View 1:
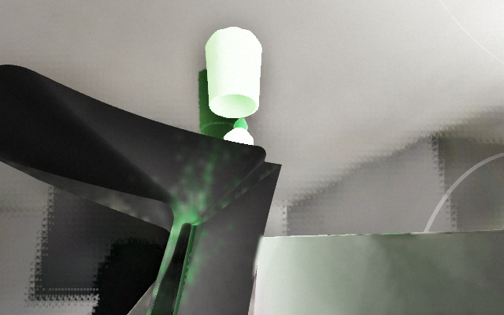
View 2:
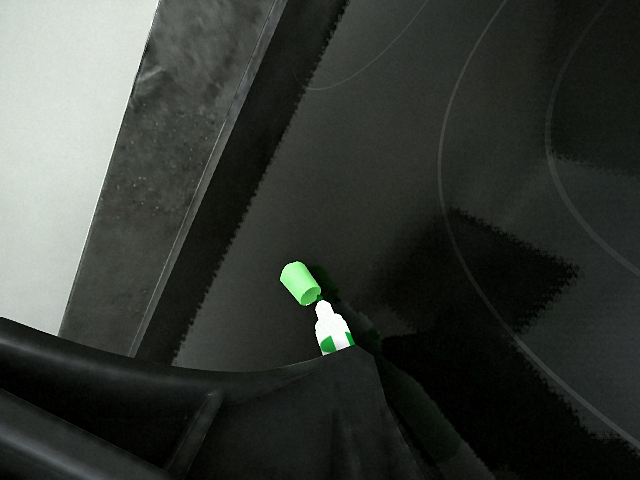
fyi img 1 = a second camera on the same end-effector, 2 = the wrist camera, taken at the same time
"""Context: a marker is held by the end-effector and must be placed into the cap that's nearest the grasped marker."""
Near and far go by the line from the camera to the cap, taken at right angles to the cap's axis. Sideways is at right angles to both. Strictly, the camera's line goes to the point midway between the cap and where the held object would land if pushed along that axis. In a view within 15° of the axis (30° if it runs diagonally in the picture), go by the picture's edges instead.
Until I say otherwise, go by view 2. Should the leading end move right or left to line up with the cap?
left

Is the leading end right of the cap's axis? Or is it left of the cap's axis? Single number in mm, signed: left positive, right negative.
-4.0

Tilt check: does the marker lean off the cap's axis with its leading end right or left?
right

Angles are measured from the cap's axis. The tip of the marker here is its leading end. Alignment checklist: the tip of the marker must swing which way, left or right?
left
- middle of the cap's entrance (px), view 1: (234, 106)
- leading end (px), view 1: (241, 118)
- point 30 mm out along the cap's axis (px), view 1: (234, 199)
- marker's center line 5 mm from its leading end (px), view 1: (240, 130)
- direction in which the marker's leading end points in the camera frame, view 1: [0.09, -0.81, 0.58]
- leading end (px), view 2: (318, 295)
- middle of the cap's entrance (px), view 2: (310, 296)
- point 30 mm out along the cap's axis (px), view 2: (339, 334)
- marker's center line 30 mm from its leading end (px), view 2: (335, 340)
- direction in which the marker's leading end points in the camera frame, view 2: [-0.30, -0.63, 0.72]
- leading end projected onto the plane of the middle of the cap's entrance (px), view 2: (315, 292)
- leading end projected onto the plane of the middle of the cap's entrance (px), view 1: (241, 111)

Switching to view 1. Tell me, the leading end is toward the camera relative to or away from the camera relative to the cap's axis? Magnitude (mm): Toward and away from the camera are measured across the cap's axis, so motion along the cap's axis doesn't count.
away, 3.2 mm
